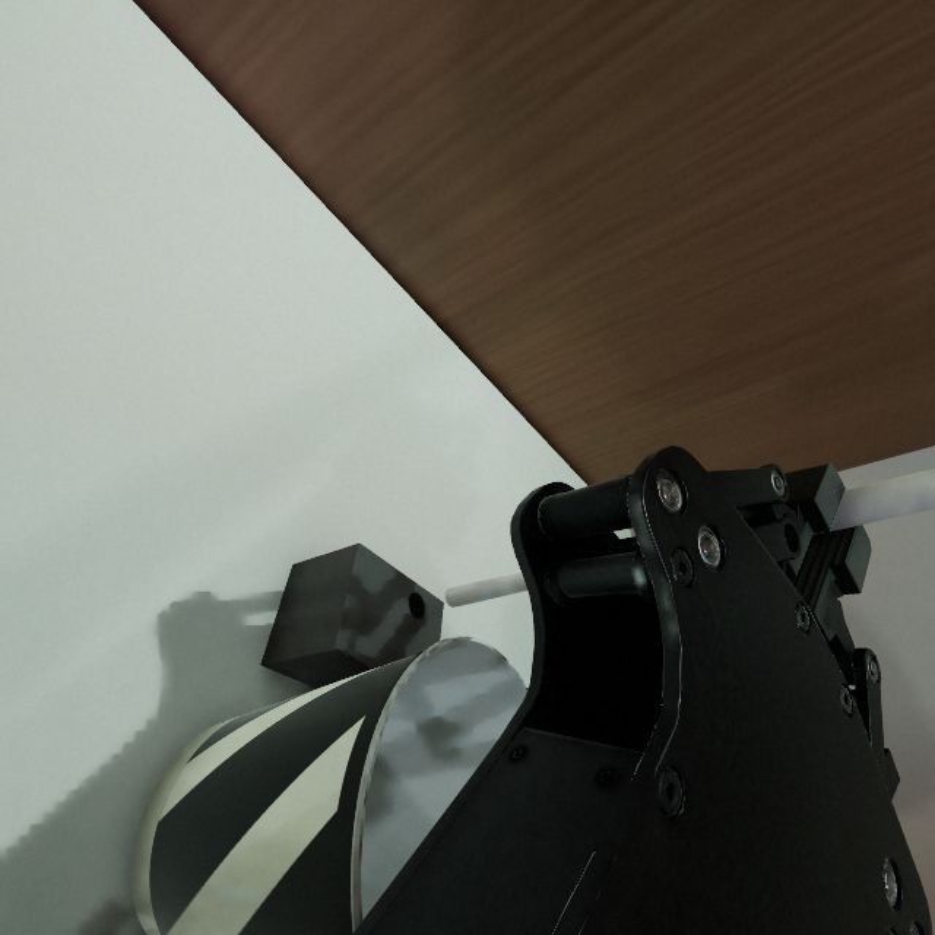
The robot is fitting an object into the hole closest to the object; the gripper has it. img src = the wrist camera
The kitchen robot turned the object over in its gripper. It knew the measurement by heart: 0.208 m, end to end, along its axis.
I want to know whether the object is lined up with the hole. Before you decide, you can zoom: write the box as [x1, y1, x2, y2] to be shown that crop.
[350, 500, 540, 690]
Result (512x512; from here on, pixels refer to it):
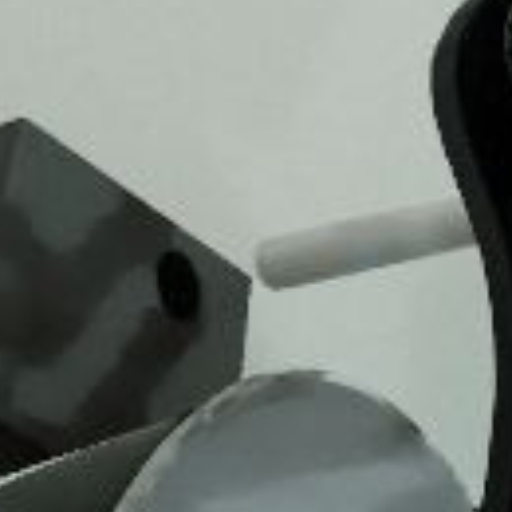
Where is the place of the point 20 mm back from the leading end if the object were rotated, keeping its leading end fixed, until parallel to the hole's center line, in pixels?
(391, 235)
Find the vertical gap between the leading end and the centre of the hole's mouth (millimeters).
21
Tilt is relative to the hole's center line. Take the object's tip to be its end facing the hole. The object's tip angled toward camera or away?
away
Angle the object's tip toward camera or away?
toward
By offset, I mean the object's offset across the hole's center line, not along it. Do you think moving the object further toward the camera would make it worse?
Yes
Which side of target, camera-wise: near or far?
Near.
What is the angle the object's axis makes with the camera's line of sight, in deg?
43
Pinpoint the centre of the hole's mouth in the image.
(178, 285)
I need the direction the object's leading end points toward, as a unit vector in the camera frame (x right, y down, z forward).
[-0.68, 0.31, 0.66]
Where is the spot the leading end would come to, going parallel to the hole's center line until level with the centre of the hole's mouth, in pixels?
(157, 291)
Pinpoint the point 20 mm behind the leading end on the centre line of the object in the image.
(371, 242)
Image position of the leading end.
(273, 263)
